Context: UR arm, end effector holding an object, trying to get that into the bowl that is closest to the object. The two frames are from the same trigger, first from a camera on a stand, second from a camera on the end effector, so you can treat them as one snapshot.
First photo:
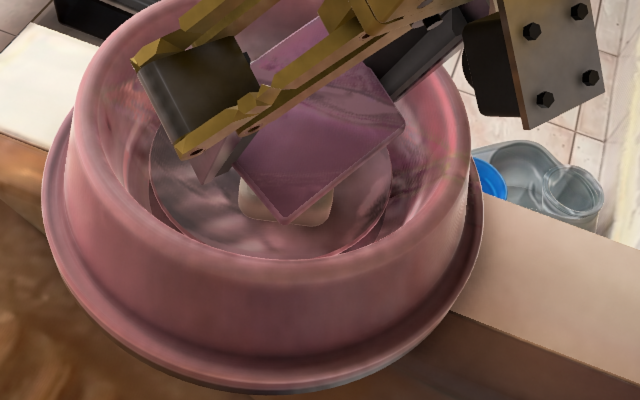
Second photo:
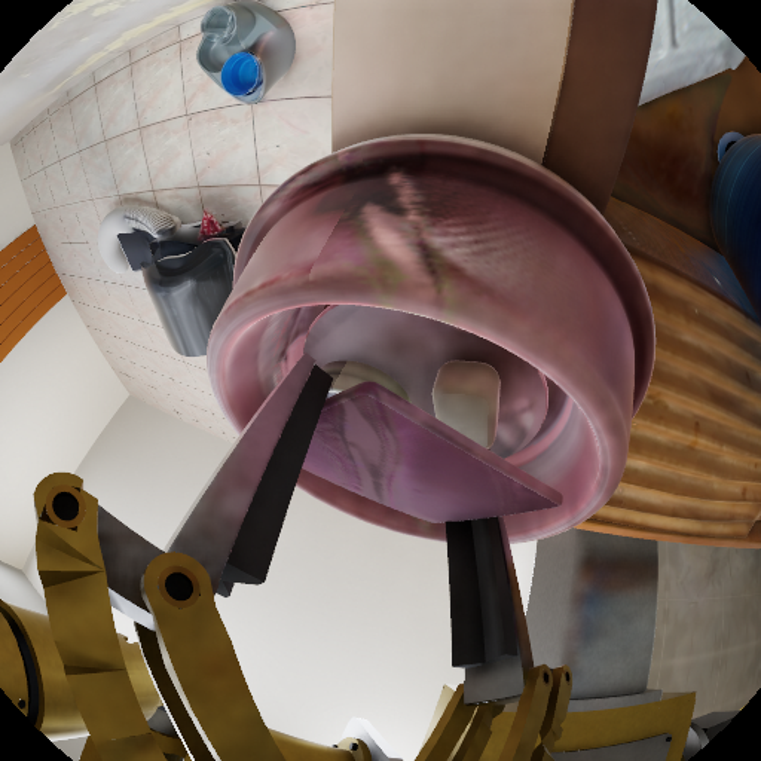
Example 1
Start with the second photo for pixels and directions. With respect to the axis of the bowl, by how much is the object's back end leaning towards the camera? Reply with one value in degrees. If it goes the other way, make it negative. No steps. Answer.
0
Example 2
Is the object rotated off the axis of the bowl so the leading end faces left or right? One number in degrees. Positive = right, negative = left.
0
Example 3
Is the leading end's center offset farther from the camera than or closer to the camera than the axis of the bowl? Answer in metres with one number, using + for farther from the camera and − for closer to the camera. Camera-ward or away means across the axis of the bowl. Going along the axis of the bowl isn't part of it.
-0.013
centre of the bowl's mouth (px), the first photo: (278, 104)
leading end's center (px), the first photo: (305, 116)
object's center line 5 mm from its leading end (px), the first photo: (306, 107)
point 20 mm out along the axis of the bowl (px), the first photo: (282, 70)
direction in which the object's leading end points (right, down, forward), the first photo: [-0.13, 0.57, 0.82]
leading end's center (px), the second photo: (399, 462)
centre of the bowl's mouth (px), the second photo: (391, 471)
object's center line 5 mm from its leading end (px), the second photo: (395, 474)
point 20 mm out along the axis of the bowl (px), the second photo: (375, 518)
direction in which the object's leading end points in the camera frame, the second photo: [0.31, -0.72, 0.62]
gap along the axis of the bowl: 0.002 m
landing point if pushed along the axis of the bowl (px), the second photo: (400, 457)
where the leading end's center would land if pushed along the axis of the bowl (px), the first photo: (304, 119)
